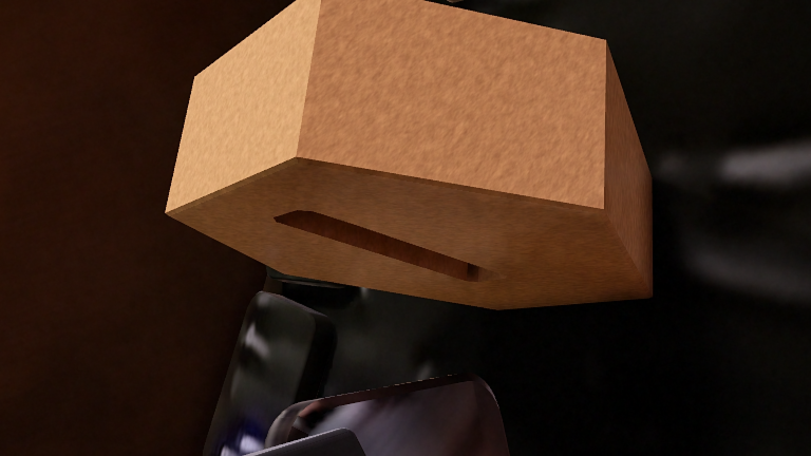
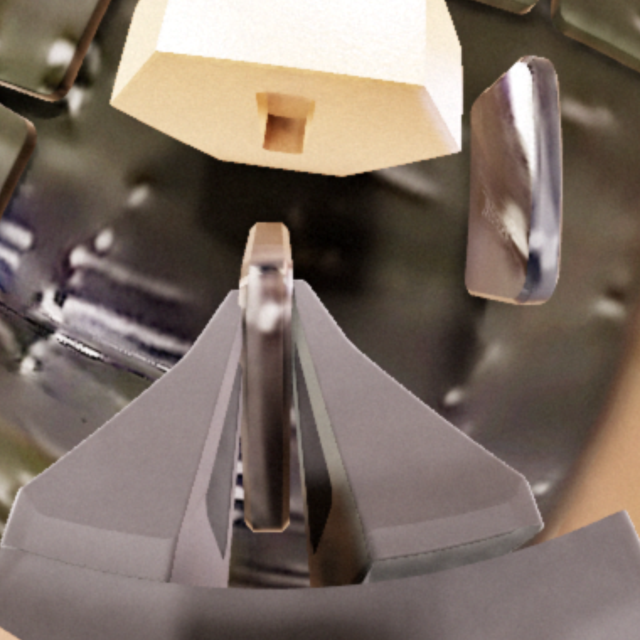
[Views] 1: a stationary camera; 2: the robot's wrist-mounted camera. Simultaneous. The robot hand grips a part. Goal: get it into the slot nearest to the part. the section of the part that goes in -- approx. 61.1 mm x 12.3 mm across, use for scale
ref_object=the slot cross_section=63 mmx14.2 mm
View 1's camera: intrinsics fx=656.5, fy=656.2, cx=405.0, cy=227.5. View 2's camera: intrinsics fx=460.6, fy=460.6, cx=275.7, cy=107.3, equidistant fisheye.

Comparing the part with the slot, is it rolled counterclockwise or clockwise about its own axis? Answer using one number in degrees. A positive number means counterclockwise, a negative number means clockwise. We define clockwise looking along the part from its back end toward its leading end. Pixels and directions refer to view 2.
-1
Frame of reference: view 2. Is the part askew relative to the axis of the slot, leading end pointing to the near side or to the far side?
near side
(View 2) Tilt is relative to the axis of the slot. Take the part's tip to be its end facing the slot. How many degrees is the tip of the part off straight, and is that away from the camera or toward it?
14°, toward the camera
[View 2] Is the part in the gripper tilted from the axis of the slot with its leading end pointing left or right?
left
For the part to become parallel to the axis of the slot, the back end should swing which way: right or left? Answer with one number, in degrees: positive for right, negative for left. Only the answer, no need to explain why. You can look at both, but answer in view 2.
-8
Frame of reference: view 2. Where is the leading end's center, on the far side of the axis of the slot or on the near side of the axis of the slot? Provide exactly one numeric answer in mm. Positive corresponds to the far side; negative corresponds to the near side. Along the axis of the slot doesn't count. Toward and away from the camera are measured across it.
0
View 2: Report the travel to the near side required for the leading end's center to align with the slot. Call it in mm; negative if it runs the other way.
0
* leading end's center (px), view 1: [387, 385]
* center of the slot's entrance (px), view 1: [401, 251]
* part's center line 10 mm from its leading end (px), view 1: [395, 432]
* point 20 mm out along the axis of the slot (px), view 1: [392, 337]
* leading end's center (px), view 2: [268, 237]
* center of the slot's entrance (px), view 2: [284, 130]
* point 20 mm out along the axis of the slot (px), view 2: [274, 199]
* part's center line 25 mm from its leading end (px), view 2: [268, 320]
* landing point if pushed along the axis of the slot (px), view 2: [283, 130]
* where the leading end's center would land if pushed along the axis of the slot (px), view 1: [402, 251]
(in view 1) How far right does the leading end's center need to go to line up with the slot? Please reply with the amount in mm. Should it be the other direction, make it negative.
0
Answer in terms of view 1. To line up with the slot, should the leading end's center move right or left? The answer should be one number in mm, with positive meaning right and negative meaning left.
0
